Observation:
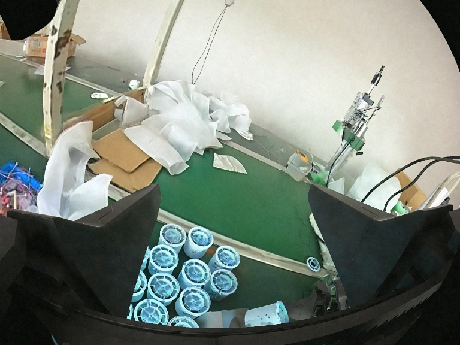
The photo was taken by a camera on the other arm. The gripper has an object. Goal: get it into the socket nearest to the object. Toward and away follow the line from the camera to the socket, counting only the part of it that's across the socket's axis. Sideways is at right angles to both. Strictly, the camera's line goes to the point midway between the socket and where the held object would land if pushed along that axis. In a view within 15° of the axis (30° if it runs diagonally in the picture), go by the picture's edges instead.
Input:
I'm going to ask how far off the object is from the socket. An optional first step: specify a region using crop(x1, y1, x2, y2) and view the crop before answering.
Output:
crop(210, 245, 310, 345)
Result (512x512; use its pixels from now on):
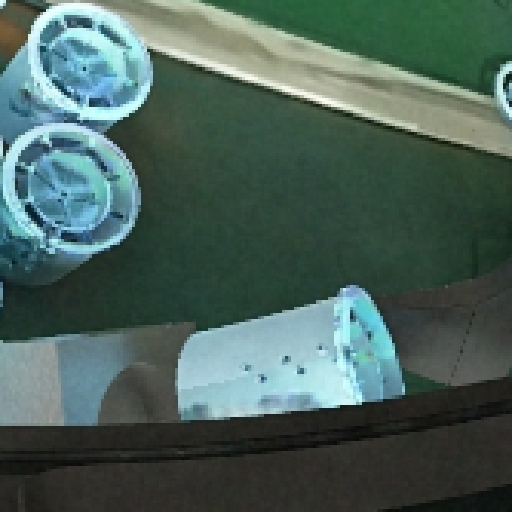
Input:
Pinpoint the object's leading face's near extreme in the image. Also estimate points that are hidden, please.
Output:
(177, 404)
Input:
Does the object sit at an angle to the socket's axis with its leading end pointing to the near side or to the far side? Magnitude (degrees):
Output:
5° to the near side
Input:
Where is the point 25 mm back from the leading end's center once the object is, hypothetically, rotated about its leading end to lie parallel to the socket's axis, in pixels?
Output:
(284, 398)
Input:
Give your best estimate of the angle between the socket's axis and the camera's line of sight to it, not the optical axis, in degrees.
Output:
56
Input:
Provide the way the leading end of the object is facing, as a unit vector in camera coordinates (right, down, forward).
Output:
[-0.85, 0.45, 0.27]
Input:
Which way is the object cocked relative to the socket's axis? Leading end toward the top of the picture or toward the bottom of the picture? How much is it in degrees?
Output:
7° down
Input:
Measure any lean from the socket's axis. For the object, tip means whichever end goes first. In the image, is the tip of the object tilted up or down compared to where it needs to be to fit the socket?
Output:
down
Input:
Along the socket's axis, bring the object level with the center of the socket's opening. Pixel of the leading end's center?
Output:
(147, 408)
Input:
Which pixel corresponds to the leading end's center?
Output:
(213, 404)
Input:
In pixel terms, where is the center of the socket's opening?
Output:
(144, 437)
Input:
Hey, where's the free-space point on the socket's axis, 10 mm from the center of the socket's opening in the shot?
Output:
(171, 436)
